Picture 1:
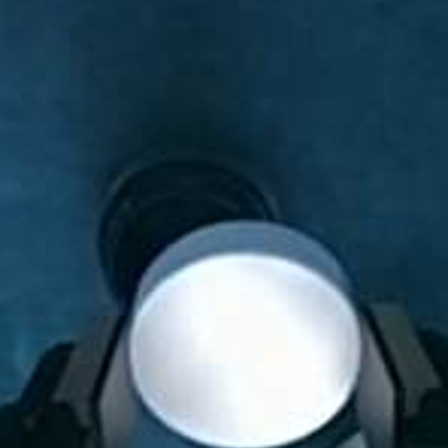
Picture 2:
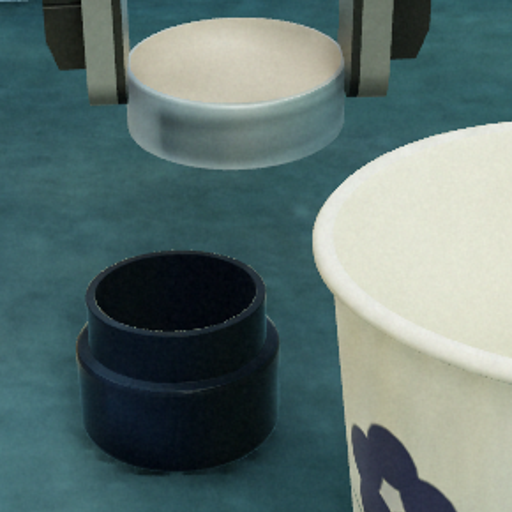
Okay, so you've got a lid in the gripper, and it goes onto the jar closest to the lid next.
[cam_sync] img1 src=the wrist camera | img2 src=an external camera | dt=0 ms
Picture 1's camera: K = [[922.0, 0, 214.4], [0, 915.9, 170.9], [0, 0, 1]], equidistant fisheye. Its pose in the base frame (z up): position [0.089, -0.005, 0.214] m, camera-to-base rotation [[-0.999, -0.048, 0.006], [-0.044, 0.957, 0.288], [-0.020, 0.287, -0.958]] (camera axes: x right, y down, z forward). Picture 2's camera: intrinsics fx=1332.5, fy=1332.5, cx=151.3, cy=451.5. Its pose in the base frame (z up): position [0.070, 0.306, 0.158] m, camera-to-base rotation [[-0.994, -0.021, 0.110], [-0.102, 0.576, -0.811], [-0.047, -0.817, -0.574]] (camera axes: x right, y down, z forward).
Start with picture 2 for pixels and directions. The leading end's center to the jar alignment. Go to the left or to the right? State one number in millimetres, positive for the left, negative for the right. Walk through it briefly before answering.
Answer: Leading end at (235, 120), jar at (175, 290)
Gap along the axis ≈ 33.7 mm
Pushed straight on, it lands at (237, 281)
Its miss has a component of 61.9 px to the right
Scale that way ≈ 5.0 px/mm
Offset = 61.9 / 5.0 = 12.4 mm
So: +12.4
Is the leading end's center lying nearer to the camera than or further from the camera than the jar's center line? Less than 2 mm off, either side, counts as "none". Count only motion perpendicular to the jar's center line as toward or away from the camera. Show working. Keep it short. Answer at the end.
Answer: Picture 2: leading end at (235, 120), jar at (175, 290)
Picture 1: leading end at (244, 322), jar at (185, 267)
Let g be the gap along the axis, d the offset away from picture 2's camera, and s the offset to the right in picture 2
s ≈ 12.4 mm
In picture 2 it looks 30.9 mm out along the axis: 0.88 g + 0.47 d - 0.01 s = 30.9
In picture 1 it looks 8.5 mm out along the axis: 0.39 g - 0.91 d - 0.15 s = 8.5
Solving: g = 33.6 mm, d = 3.0 mm
So: Further
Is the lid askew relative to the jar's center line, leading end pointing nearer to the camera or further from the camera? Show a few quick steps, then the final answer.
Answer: If it were straight, the lid would be seen about 69° from end-on
It's seen about 65° from end-on
Its rear end leans 69 - 65 = 4° nearer to the camera, so its leading end points further from the camera
So: Further
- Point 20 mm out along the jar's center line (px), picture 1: (180, 306)
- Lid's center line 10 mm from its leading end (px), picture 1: (245, 351)
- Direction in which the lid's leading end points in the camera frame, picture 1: [0.01, -0.35, 0.94]
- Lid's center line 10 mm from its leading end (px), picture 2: (234, 68)
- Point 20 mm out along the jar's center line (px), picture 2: (171, 197)
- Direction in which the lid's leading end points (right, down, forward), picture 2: [0.05, 0.78, 0.63]
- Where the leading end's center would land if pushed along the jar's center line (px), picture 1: (243, 252)
